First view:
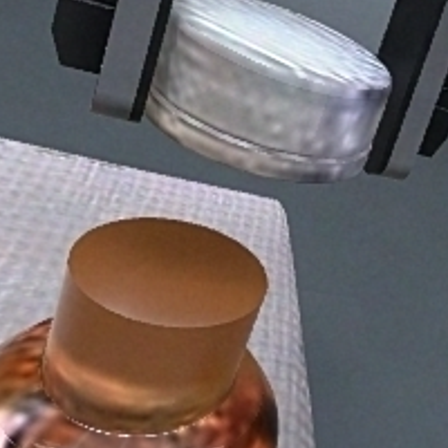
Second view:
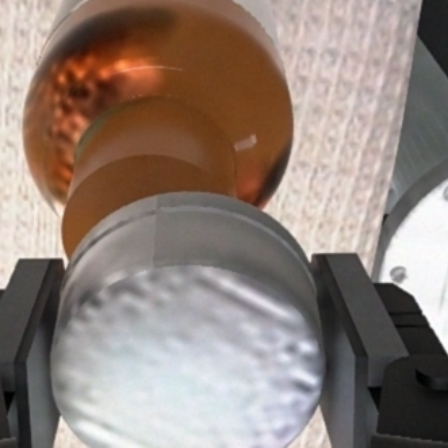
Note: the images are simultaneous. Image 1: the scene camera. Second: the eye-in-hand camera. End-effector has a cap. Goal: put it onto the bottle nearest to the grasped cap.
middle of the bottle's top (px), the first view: (176, 267)
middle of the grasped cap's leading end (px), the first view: (260, 127)
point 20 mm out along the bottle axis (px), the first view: (207, 181)
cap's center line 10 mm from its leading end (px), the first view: (277, 81)
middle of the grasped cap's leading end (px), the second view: (188, 303)
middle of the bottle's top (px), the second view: (150, 234)
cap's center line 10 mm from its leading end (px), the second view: (189, 341)
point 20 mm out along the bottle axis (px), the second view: (148, 295)
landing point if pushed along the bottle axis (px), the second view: (184, 207)
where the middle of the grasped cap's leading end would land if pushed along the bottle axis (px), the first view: (212, 255)
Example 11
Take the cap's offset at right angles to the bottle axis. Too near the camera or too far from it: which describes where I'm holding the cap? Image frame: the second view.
Too near the camera.
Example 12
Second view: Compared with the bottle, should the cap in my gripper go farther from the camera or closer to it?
It should go farther from the camera.
